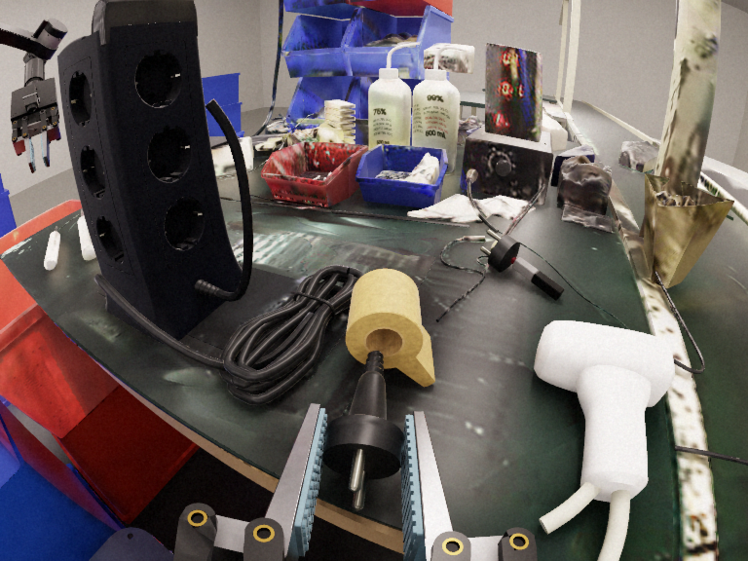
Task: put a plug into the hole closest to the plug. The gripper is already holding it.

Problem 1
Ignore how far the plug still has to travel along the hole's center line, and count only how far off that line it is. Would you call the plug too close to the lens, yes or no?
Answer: No
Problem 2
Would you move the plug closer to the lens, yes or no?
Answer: Yes
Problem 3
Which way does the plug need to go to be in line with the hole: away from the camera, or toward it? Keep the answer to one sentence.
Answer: It needs to go toward the camera.
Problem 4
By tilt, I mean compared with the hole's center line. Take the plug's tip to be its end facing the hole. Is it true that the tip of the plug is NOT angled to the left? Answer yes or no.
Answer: yes
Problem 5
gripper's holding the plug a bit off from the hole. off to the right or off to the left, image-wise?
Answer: to the left
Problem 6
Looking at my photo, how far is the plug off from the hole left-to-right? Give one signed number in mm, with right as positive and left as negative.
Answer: -4.1 mm
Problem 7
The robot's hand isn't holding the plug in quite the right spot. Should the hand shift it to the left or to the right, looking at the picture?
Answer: It should shift it to the right.
